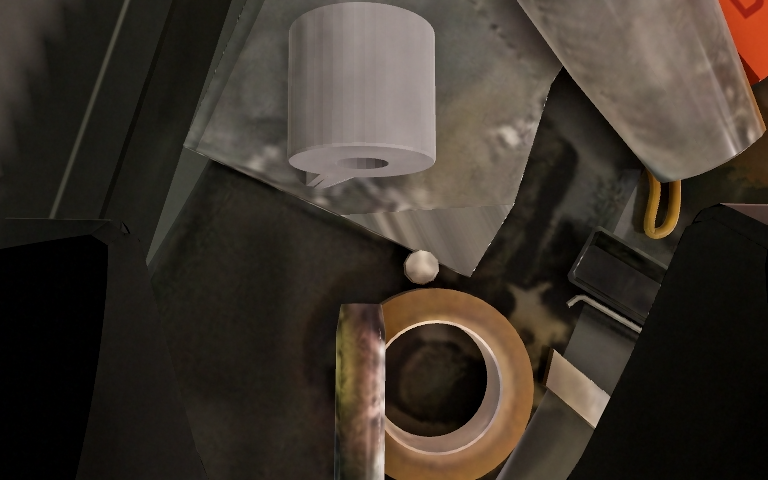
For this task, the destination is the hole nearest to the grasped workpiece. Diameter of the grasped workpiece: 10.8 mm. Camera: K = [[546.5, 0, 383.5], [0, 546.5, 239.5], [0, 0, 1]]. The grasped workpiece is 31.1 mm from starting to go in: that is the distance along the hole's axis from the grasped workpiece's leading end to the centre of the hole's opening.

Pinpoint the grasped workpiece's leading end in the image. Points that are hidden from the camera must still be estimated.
[361, 304]
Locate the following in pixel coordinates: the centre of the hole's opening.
[361, 163]
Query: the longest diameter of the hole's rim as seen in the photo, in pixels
53 px
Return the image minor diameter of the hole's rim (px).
11 px
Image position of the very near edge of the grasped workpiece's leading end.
[361, 303]
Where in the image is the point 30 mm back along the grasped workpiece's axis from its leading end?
[359, 446]
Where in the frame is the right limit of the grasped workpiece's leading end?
[382, 304]
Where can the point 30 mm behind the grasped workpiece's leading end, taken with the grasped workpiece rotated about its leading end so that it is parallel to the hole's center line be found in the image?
[361, 443]
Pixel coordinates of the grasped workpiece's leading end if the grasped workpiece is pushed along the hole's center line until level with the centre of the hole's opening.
[361, 166]
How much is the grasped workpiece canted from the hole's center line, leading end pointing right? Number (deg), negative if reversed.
1
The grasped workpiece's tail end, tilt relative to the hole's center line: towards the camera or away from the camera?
Towards
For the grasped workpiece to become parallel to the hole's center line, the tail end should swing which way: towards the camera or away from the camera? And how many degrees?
Away, 5 deg
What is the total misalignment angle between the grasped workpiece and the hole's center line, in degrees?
5 deg
